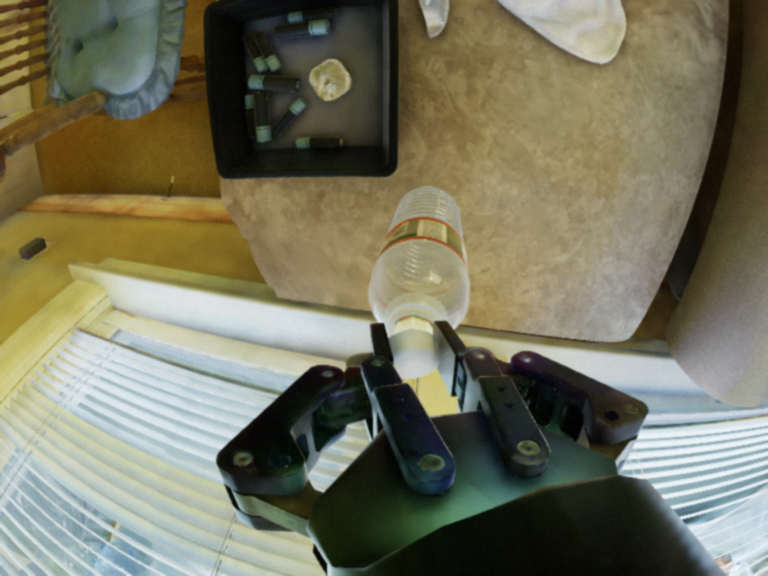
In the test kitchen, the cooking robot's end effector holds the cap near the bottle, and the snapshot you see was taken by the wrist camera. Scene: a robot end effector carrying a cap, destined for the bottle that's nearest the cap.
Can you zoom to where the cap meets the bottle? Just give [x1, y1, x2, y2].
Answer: [360, 290, 460, 390]
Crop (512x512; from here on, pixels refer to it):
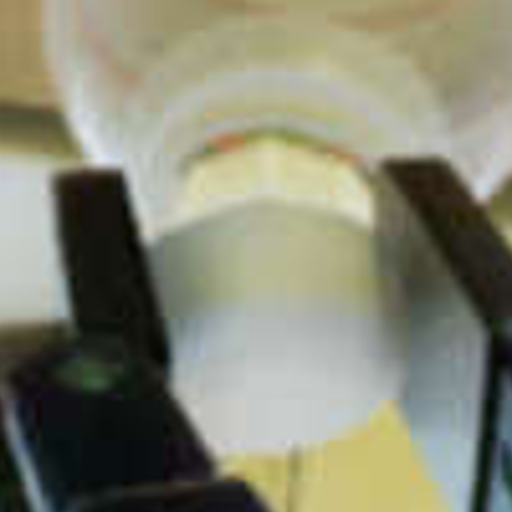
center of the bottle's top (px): [270, 272]
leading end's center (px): [254, 294]
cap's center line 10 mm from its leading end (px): [268, 379]
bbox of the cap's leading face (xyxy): [108, 201, 396, 375]
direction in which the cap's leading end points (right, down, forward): [-0.09, -0.69, 0.72]
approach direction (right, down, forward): [0.15, -0.53, 0.83]
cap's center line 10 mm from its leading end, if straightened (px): [243, 365]
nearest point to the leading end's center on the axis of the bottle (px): [264, 320]
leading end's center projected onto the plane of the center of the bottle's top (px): [260, 245]
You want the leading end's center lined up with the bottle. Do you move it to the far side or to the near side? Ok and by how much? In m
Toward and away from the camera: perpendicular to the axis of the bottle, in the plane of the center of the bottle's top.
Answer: far side, 0.003 m
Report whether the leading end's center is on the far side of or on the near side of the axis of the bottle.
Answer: near side
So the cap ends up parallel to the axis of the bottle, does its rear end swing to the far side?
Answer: no
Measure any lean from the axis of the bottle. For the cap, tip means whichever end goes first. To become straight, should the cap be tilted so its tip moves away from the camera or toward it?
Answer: It should be tilted so its tip moves away from the camera.
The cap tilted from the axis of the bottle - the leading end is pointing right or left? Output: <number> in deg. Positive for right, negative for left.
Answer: -14
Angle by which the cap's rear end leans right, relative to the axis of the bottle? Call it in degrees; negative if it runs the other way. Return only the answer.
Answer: 14
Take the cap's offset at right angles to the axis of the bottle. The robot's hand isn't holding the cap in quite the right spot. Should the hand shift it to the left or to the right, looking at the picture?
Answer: It should shift it to the right.
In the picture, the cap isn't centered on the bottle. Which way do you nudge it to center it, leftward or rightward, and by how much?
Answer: Rightward, 1 mm
